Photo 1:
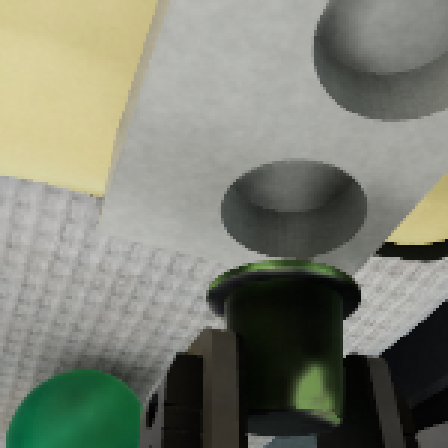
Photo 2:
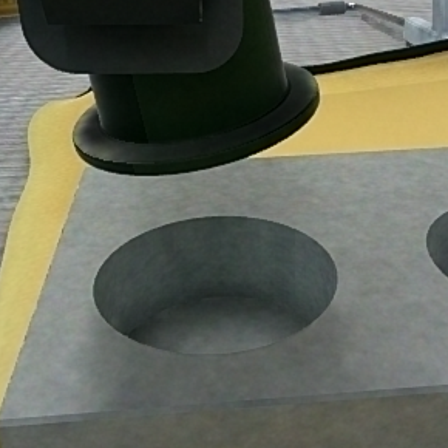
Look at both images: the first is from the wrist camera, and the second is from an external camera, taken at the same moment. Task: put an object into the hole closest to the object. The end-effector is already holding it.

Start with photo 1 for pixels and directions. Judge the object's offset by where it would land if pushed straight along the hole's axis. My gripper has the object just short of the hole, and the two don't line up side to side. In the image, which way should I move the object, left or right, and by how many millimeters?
Right, 3.2 mm

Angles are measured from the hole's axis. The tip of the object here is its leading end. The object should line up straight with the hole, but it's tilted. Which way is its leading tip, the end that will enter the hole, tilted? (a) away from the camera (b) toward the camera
b

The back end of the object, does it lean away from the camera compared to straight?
Yes

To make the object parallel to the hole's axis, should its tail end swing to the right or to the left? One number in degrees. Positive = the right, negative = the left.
1

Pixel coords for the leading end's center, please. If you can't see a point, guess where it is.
[284, 295]

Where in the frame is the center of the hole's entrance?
[294, 213]

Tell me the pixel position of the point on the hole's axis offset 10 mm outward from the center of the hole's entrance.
[296, 245]

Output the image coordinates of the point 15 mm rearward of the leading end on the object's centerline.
[284, 360]

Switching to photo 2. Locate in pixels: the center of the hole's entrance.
[216, 273]

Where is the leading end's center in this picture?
[197, 115]

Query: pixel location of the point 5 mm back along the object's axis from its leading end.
[189, 82]

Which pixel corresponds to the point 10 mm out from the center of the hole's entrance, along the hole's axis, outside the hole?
[212, 215]

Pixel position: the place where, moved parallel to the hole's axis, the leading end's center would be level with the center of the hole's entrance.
[207, 264]

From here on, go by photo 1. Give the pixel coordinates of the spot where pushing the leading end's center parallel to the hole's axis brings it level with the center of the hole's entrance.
[281, 213]

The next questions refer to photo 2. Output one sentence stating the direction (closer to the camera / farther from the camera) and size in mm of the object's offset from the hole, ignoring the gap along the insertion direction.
The object is 2.9 mm farther from the camera.

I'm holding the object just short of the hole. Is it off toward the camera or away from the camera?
It's off away from the camera.

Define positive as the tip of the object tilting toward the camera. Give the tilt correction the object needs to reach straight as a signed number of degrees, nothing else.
3
